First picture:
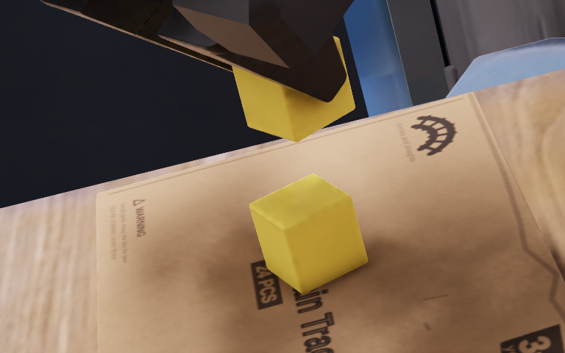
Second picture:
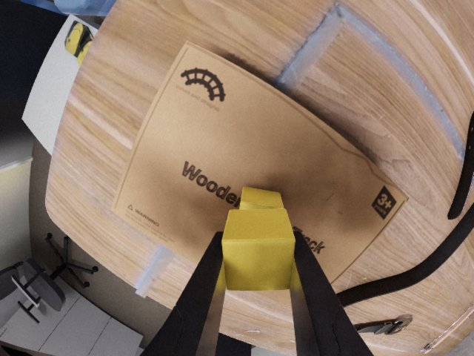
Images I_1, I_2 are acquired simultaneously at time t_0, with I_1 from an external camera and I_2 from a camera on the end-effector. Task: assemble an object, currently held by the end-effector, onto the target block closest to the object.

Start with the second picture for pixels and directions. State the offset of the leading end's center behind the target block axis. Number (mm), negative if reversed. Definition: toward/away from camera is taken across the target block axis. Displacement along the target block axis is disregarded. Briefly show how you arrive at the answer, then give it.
The second picture: leading end at (257, 233), target block at (258, 224)
The first picture: leading end at (301, 118), target block at (298, 199)
Let g be the gap along the axis, d the offset away from the second picture's camera, and s the offset to the right in the second picture
s ≈ -0.4 mm
In the second picture it looks 4.0 mm out along the axis: 0.5 g + 0.86 d = 4.0
In the first picture it looks 24.4 mm out along the axis: 0.89 g - 0.25 d - 0.37 s = 24.4
Solving: g = 24.5 mm, d = -9.6 mm
Final answer: -9.6

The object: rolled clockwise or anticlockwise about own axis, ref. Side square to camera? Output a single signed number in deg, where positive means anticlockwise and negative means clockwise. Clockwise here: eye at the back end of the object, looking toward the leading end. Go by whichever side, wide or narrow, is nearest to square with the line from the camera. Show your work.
Across its leading end, its midline runs from (230, 233) to (284, 232)
Square to the camera, that would run from (230, 233) to (284, 231)
So it's rolled about 1° clockwise
Final answer: -1

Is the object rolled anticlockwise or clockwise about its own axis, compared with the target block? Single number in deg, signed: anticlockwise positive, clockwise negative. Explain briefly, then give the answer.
Across its leading end, its midline runs from (230, 233) to (284, 232)
Matched to the target block, that would run from (230, 228) to (284, 236)
So it's rolled about 12° anticlockwise
Final answer: +12
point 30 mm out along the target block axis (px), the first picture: (275, 116)
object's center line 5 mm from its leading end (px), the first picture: (298, 104)
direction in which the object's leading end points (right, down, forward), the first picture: [0.23, 0.87, 0.44]
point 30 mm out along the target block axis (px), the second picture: (258, 256)
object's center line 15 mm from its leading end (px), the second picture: (258, 252)
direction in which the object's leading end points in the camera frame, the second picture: [0.07, -0.29, 0.95]
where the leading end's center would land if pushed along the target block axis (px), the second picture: (257, 209)
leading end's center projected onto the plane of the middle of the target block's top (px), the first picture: (320, 185)
